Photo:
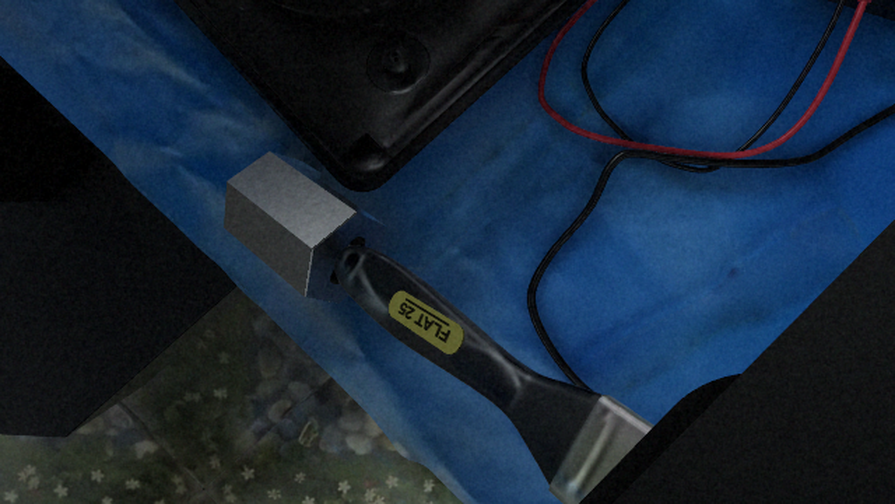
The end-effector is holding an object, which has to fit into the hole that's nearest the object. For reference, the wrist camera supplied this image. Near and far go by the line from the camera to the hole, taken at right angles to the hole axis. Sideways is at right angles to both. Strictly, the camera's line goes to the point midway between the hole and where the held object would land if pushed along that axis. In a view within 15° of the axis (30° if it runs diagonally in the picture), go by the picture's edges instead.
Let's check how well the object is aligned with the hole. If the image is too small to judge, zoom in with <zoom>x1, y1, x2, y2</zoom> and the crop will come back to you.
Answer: <zoom>280, 150, 550, 420</zoom>
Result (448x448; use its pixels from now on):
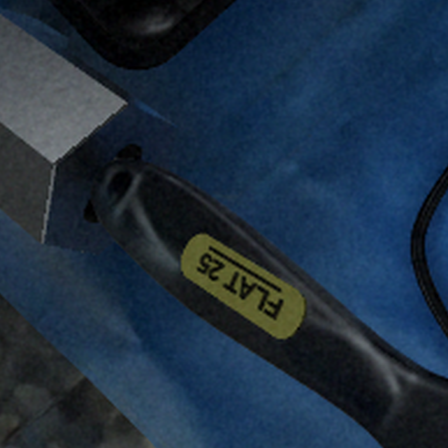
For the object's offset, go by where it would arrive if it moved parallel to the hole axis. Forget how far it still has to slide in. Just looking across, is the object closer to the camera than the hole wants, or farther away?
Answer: closer
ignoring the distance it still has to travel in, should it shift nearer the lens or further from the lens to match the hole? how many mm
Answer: further from the lens, 6.9 mm
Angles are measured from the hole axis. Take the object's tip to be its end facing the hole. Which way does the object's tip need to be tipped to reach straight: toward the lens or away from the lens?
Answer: Toward the lens, by 15°.
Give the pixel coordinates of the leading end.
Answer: [101, 176]
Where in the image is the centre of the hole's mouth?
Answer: [113, 183]
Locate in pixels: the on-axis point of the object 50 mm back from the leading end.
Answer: [233, 277]
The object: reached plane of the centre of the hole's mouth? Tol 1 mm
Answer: Yes
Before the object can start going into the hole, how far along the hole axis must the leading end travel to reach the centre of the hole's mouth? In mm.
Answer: 1.0 mm
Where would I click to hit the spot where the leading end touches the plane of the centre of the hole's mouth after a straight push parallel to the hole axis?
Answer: [98, 174]
